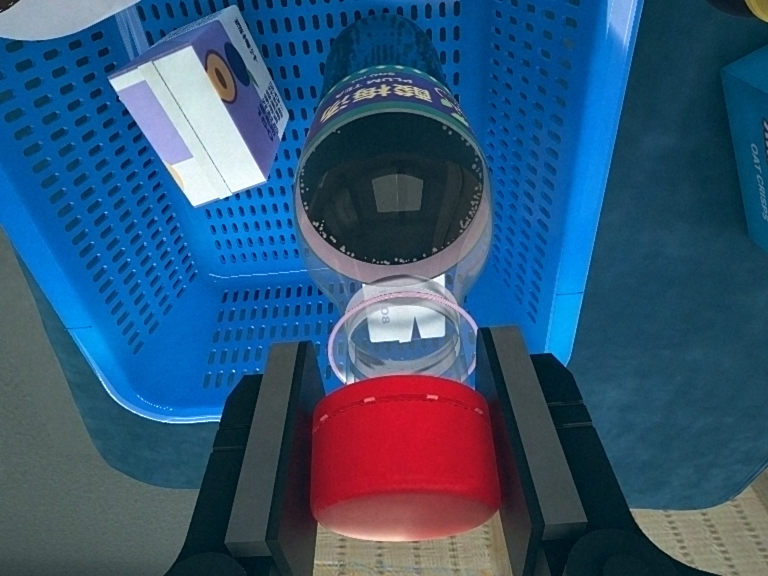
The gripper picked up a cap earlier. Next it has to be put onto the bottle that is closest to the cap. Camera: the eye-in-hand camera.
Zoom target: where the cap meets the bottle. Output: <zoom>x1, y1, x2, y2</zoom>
<zoom>190, 236, 530, 576</zoom>
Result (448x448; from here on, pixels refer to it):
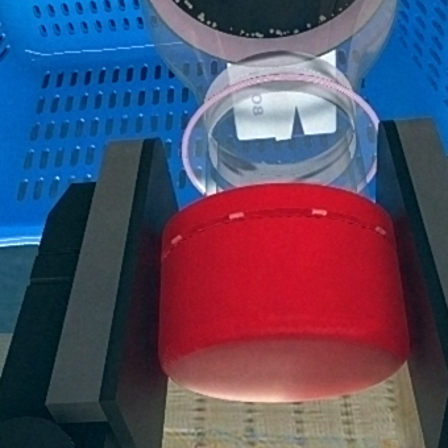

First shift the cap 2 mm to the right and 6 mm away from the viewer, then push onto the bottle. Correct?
Not yet. Tilt the cap's tail end 13 deg toward the viewer, pivoting on its leading end. Then make that move, and guide it straight on.

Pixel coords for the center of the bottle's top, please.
(289, 236)

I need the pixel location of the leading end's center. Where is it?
(277, 239)

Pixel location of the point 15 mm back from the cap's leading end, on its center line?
(283, 356)

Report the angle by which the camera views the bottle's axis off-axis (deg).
52 deg

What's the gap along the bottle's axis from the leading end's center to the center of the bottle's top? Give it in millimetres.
5 mm

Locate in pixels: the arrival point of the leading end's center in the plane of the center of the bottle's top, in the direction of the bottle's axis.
(275, 210)

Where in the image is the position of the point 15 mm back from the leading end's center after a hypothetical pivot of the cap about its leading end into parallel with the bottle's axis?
(284, 344)

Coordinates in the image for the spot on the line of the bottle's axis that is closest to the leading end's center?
(291, 264)
